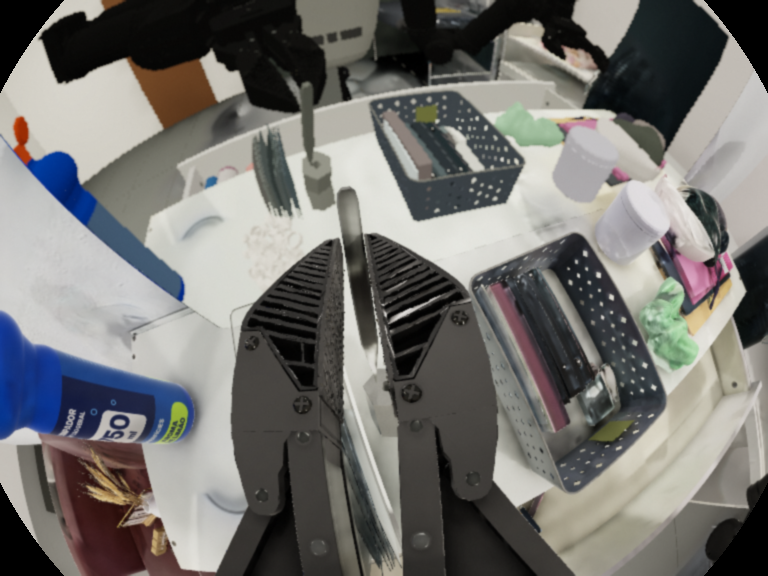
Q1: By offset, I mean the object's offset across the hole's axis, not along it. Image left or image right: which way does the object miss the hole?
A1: Image left
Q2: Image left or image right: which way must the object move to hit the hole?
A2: Image right
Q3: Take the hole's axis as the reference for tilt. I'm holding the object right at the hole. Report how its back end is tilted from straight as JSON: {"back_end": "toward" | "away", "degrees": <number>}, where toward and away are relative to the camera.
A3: {"back_end": "toward", "degrees": 2}
